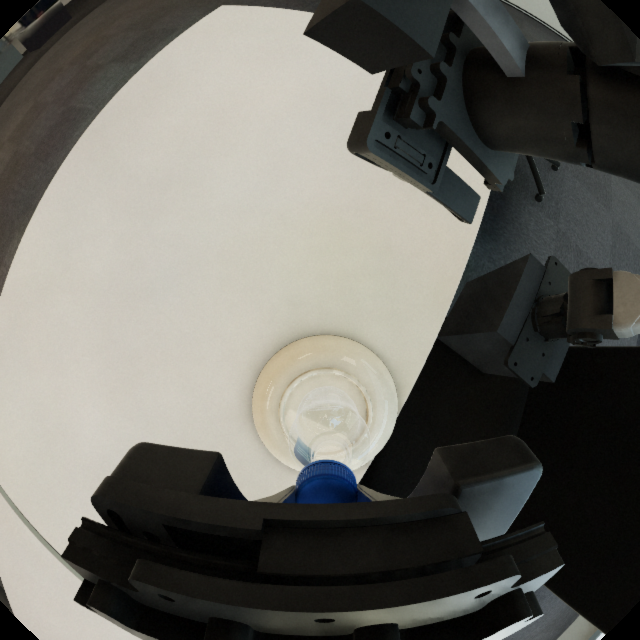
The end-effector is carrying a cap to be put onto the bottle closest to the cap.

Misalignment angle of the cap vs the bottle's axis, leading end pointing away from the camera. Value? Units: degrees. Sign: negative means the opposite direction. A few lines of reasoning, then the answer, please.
Leading end at (326, 484)
10 mm back along its center line: (326, 494)
If it were straight, that would be at (326, 492)
The difference has a component of 1.7 px farther from the camera
At about 1.65 px/mm, that's 1.7 / 1.65 = 1.0 mm
Its tail end leans asin(1.0 / 10) = 6° that way, so its leading end points closer to the camera
Final answer: -6
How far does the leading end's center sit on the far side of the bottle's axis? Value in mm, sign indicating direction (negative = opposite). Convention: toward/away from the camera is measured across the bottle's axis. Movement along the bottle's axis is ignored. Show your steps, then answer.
Leading end at (326, 484), bottle at (331, 461)
Gap along the axis ≈ 34.7 mm
Pushed straight on, it lands at (325, 460)
Its miss has a component of 1.5 px closer to the camera
Scale that way ≈ 1.38 px/mm
Offset = 1.5 / 1.38 = 1.1 mm
Final answer: -1.1
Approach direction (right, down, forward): [0.00, 0.09, 1.00]
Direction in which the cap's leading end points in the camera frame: [0.03, -0.02, 1.00]
